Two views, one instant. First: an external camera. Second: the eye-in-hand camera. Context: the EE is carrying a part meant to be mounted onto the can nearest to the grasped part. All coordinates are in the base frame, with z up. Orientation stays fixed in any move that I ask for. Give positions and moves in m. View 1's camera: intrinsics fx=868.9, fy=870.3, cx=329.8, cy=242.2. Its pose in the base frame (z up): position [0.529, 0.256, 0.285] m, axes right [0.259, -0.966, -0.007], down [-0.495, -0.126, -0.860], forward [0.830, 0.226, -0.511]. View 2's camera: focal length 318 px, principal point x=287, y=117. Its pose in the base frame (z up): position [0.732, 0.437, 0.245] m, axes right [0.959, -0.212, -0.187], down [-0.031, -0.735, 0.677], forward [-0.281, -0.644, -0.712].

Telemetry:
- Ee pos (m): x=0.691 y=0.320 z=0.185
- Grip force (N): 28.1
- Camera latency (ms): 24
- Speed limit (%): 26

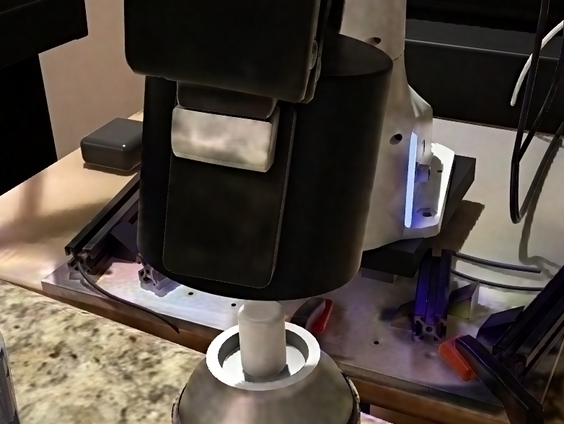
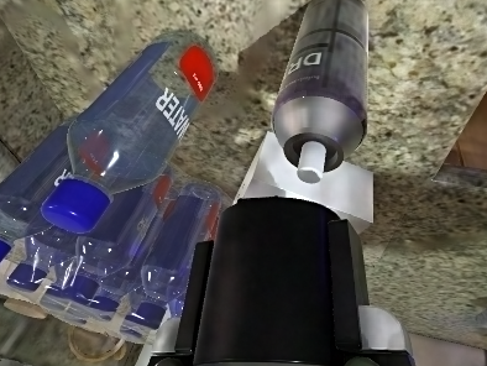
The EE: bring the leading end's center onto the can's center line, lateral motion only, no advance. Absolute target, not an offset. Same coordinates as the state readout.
x=0.700 y=0.322 z=0.185
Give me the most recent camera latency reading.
24 ms
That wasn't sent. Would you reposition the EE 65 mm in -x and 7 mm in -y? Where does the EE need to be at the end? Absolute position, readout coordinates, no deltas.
x=0.626 y=0.313 z=0.185
